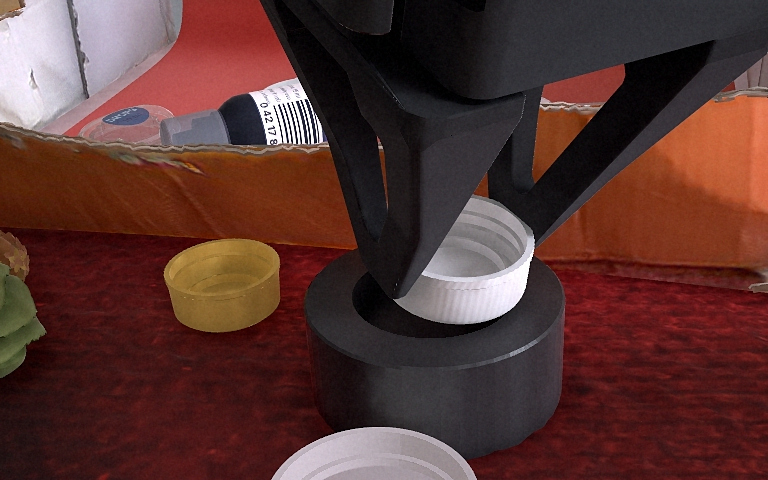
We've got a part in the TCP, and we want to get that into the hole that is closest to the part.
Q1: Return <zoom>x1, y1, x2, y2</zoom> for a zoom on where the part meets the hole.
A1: <zoom>270, 30, 690, 450</zoom>
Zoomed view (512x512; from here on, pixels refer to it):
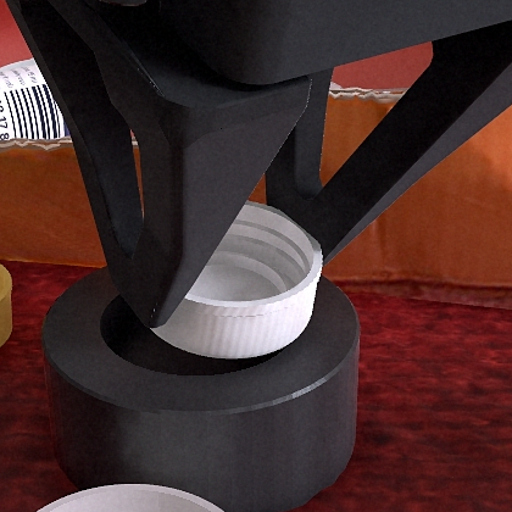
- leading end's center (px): (223, 306)
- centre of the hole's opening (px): (199, 319)
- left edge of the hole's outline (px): (99, 322)
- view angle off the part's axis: 52°
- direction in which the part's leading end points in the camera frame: [-0.03, 0.81, 0.58]
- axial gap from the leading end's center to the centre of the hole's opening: 3.0 mm
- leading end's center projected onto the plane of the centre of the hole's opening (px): (223, 320)
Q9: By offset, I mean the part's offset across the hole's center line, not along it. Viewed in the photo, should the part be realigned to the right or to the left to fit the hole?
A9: Left
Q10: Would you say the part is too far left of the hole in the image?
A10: No
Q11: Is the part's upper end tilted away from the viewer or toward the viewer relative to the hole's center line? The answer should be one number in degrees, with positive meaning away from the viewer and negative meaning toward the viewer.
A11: -7
